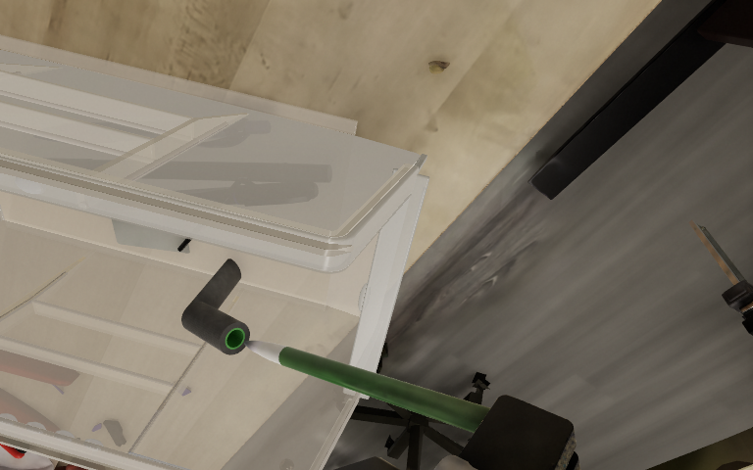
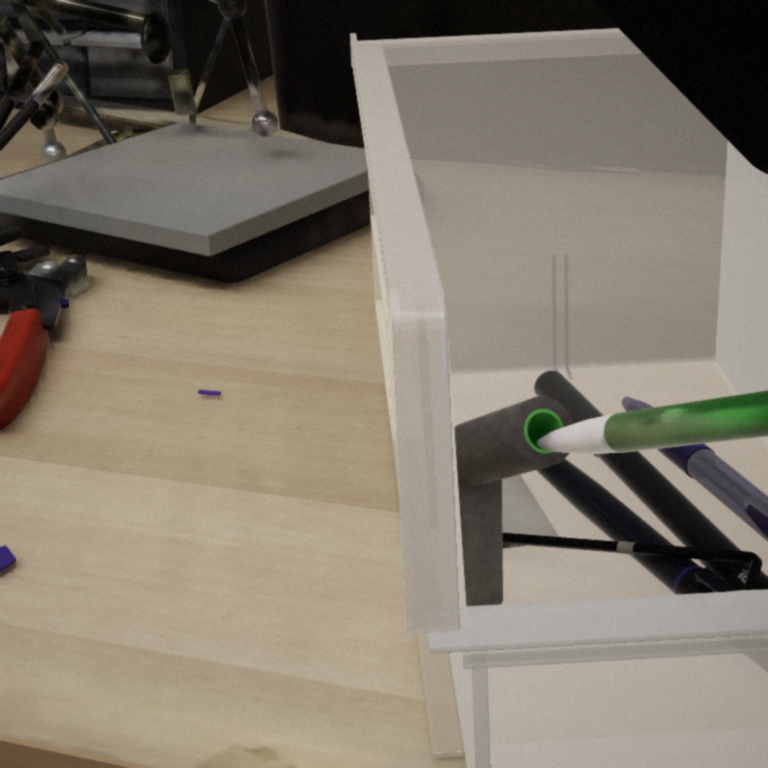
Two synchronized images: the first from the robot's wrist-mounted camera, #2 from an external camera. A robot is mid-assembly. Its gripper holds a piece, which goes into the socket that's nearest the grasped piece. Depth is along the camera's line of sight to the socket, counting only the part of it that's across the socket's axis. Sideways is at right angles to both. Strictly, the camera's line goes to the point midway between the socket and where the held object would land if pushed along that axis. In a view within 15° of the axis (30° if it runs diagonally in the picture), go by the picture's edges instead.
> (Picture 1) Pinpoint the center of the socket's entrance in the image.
(235, 338)
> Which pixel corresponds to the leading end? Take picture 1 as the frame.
(244, 342)
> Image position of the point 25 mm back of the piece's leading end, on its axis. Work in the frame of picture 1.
(276, 353)
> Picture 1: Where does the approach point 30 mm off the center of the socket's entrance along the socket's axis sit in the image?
(271, 359)
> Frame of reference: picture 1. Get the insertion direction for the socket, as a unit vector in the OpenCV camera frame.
[-0.74, -0.15, 0.65]
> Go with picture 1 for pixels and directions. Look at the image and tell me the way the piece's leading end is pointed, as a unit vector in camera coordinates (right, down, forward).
[-0.77, -0.04, 0.63]
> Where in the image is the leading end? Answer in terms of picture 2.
(538, 443)
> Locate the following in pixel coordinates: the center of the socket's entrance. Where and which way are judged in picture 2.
(544, 431)
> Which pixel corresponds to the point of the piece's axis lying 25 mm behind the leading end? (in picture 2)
(601, 435)
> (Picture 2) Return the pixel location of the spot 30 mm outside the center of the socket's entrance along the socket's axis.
(608, 411)
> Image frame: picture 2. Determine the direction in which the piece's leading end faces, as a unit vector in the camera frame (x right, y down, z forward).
[-0.47, 0.11, 0.88]
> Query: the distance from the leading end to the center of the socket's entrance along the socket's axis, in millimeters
2 mm
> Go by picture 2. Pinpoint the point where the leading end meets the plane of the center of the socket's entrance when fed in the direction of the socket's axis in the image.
(533, 444)
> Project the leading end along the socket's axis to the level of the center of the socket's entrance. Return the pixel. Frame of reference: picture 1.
(242, 341)
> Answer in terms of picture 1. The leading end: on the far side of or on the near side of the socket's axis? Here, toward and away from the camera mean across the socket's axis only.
far side
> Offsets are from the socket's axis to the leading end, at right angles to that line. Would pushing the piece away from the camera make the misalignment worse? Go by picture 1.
Yes
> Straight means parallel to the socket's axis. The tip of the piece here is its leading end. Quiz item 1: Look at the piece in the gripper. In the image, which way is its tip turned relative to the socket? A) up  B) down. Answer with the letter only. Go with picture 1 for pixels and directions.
B
